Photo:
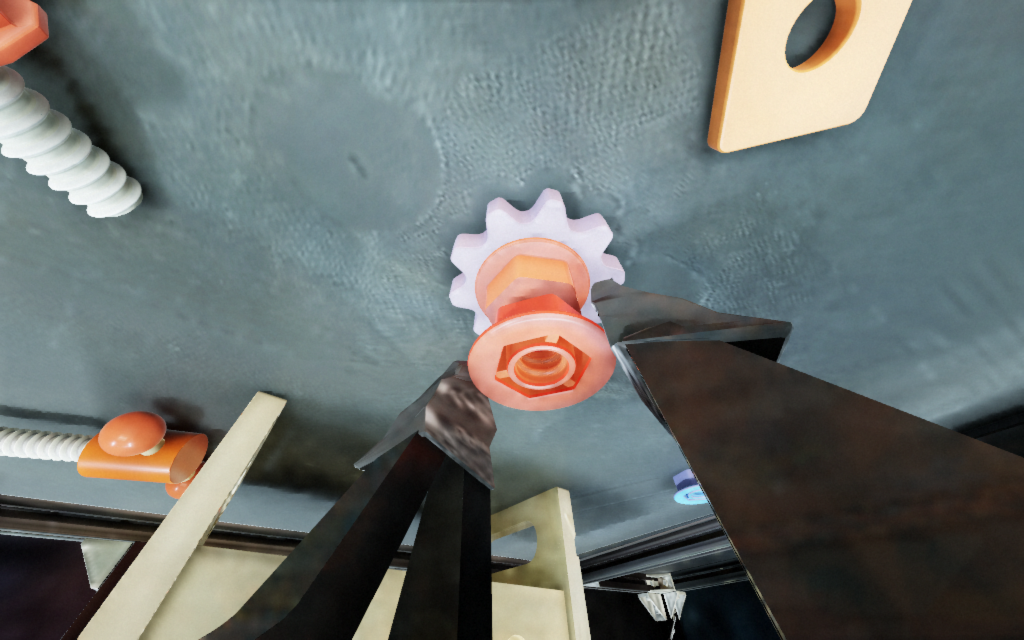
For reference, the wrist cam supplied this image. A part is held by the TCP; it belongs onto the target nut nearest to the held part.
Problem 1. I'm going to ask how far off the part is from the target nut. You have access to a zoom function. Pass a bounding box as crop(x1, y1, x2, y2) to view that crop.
crop(420, 200, 620, 400)
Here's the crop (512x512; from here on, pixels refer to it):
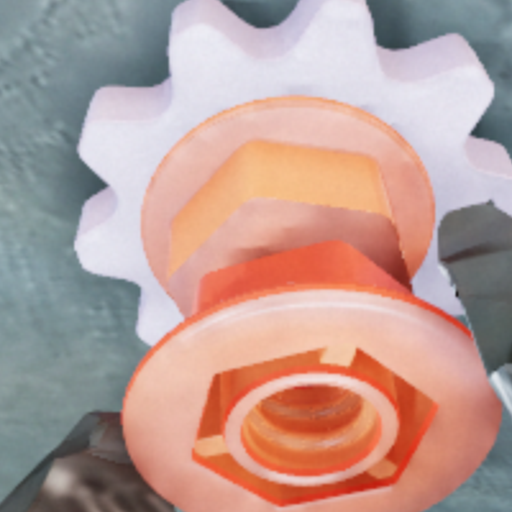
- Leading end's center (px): [301, 342]
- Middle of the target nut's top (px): [293, 297]
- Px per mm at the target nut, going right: 9.4
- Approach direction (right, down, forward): [-0.01, -0.66, 0.75]
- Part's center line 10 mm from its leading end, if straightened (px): [309, 415]
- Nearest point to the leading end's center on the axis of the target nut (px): [296, 326]
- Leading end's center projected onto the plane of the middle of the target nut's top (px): [298, 313]
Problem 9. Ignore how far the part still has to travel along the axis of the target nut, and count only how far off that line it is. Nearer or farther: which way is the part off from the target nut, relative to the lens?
Farther
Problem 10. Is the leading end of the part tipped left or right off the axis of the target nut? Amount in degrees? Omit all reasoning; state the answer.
0 degrees
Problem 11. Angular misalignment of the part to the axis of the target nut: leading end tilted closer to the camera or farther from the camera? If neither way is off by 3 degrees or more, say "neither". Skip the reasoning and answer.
neither
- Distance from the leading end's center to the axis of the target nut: 2 mm
